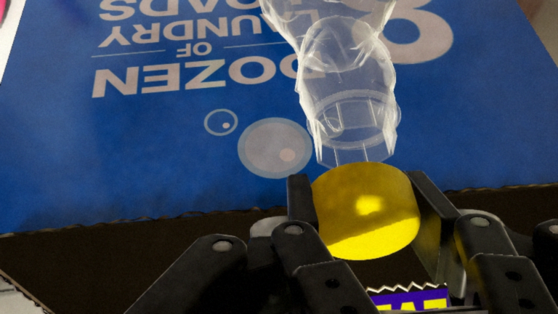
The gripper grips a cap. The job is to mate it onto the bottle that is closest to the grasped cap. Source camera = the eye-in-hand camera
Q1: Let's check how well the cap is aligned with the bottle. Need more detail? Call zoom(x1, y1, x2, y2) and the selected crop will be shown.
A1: zoom(240, 80, 460, 300)
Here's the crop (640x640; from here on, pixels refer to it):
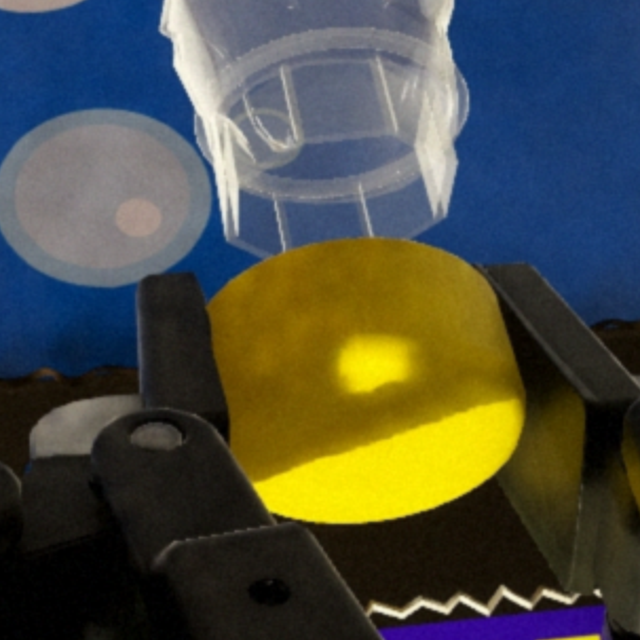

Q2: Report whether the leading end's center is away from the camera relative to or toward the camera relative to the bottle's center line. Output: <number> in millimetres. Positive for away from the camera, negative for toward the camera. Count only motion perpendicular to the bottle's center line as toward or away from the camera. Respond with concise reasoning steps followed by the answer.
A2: Leading end at (344, 334), bottle at (339, 203)
Gap along the axis ≈ 20.6 mm
Pushed straight on, it lands at (314, 191)
Its miss has a component of 17.5 px toward the camera
Scale that way ≈ 4.61 px/mm
Offset = 17.5 / 4.61 = 3.8 mm
=> -3.8

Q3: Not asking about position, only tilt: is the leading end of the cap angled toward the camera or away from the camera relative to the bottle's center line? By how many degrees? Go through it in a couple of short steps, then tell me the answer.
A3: If it were straight, the cap would be seen about 61° from end-on
It's seen about 53° from end-on
Its back end leans 61 - 53 = 8° toward the camera, so its leading end points away from the camera
=> 8 degrees away

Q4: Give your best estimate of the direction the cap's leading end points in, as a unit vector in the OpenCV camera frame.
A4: [-0.06, -0.74, 0.67]

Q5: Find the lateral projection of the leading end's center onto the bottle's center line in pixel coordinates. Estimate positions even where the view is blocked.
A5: (370, 345)

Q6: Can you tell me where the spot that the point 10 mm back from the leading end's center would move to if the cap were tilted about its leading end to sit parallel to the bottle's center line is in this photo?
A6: (360, 411)
